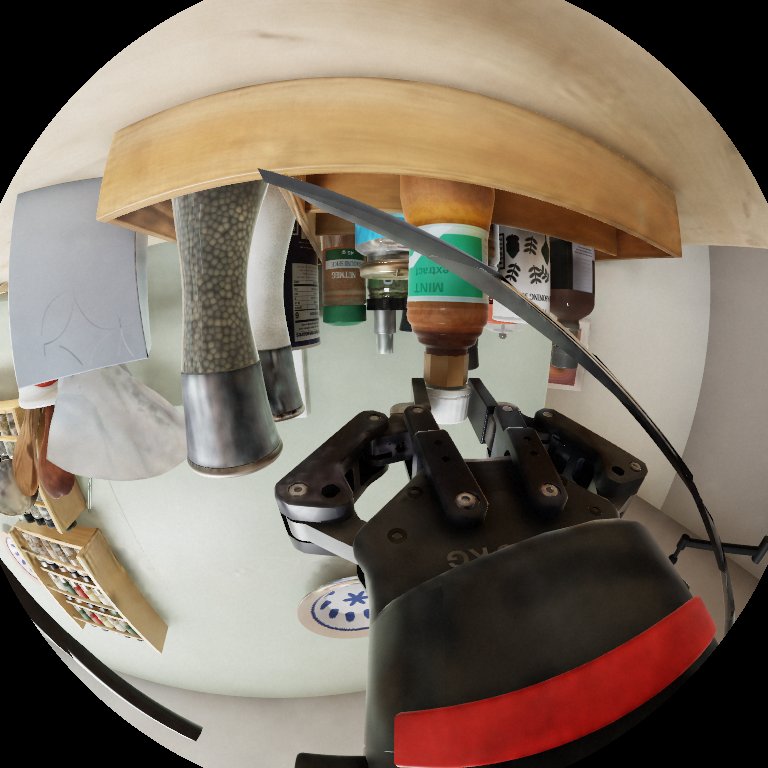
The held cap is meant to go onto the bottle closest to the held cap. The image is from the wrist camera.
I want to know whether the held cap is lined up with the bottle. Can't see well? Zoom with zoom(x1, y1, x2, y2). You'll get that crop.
zoom(390, 350, 490, 450)
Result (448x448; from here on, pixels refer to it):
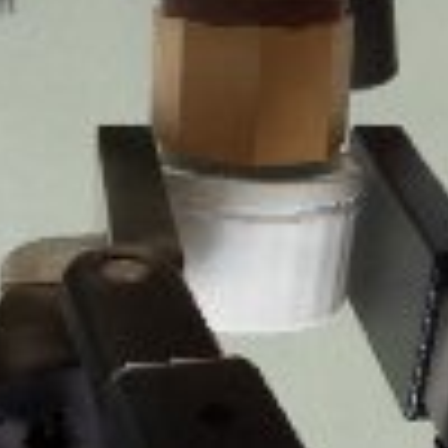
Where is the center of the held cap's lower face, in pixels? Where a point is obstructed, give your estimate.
(248, 157)
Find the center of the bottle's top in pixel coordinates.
(248, 139)
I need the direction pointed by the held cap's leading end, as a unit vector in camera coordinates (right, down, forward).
[0.01, -0.98, -0.20]
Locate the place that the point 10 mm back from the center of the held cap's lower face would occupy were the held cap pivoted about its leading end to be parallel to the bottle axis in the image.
(244, 231)
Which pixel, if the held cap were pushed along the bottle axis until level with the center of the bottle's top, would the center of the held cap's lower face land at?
(249, 133)
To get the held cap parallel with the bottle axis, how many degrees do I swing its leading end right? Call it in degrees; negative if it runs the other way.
0
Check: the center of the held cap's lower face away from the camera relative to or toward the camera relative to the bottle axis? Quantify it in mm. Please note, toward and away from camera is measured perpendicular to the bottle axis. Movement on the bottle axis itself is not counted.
Can't tell exactly from this view: probably between 1.0 mm toward and 9.0 mm away. A closer look or another angle would help.
